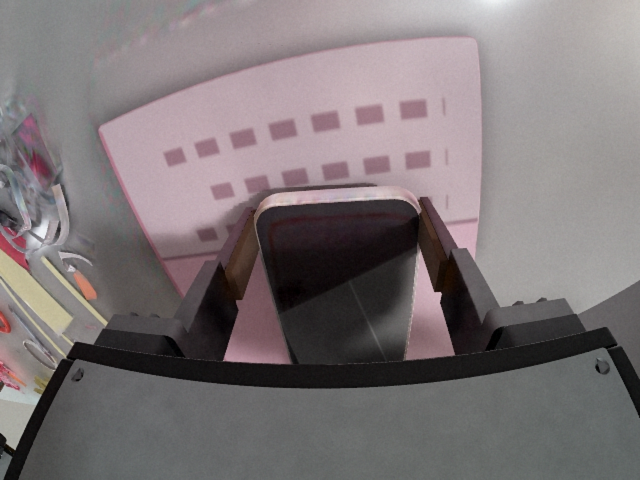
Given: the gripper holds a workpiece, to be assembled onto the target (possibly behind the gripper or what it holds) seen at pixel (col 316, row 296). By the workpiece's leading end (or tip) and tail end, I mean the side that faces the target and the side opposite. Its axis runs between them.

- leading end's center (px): (345, 313)
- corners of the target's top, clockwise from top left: (95, 127), (477, 35), (451, 384), (249, 395)
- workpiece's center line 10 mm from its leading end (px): (345, 326)
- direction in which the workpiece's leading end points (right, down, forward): [0.06, -0.55, 0.83]

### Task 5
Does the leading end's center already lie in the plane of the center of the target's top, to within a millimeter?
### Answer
no
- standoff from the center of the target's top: 21.4 mm
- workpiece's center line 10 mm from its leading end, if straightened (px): (345, 326)
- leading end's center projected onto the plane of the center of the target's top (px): (345, 288)

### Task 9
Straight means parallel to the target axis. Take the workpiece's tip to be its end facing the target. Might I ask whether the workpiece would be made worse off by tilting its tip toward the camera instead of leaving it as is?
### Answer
No

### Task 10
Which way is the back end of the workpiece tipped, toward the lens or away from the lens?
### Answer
Toward the lens

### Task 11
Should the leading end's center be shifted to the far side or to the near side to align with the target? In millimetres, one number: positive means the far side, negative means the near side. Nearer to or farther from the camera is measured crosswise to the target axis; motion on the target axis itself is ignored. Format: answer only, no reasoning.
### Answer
9.3

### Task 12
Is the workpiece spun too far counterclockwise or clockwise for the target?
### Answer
Clockwise

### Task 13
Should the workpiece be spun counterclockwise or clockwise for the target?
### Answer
Counterclockwise
